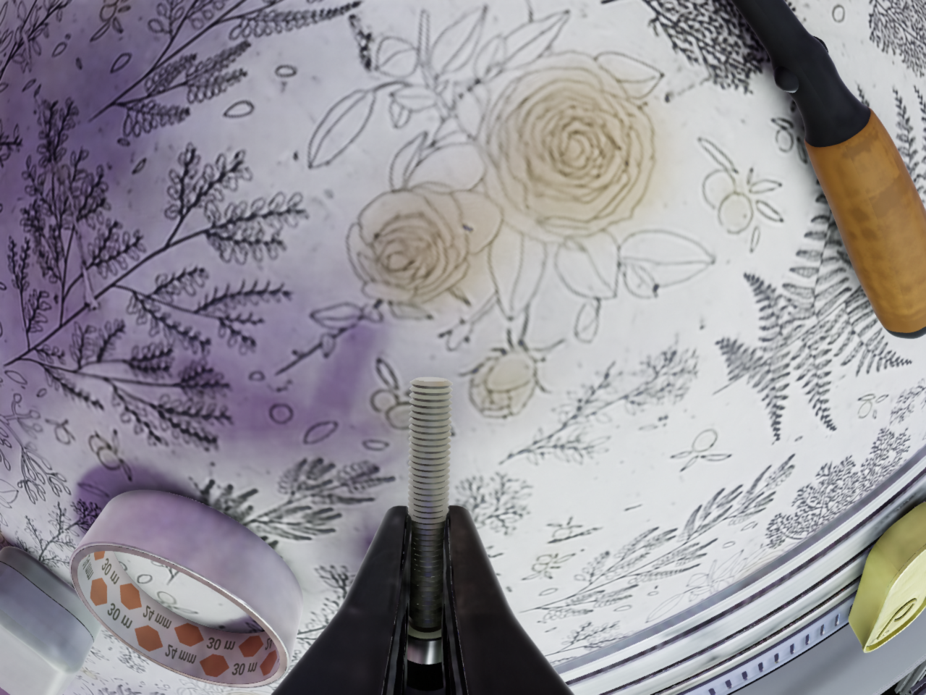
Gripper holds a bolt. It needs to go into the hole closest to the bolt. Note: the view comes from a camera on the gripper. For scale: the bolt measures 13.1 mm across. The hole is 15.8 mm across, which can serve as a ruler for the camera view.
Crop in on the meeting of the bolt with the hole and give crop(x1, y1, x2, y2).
crop(240, 355, 580, 695)
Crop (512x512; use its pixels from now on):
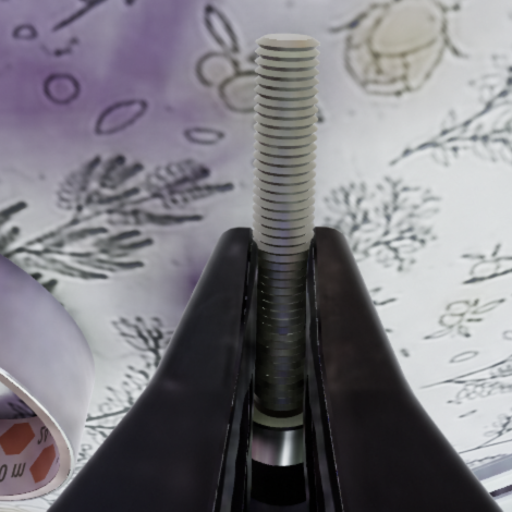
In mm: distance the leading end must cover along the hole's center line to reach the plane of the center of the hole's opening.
6.9 mm
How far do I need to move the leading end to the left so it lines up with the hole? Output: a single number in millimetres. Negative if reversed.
-0.1
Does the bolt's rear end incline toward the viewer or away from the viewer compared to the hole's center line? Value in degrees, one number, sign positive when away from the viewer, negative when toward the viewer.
+19
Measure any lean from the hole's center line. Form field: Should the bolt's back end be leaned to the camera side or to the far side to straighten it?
The back end should be leaned 19° to the camera side.
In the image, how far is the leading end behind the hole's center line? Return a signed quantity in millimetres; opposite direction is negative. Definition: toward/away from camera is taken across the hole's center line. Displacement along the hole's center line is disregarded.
+0.4
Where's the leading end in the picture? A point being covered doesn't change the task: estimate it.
[280, 441]
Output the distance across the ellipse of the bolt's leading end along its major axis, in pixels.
87
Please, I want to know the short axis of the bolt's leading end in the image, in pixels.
52
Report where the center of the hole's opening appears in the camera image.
[281, 464]
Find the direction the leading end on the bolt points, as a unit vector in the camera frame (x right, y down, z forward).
[-0.04, 1.00, 0.08]
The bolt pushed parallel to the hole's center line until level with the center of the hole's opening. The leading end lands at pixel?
[280, 462]
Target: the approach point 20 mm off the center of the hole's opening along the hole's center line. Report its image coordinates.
[281, 398]
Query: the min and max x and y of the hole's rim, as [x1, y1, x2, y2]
[231, 424, 331, 505]
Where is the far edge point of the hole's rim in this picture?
[281, 424]
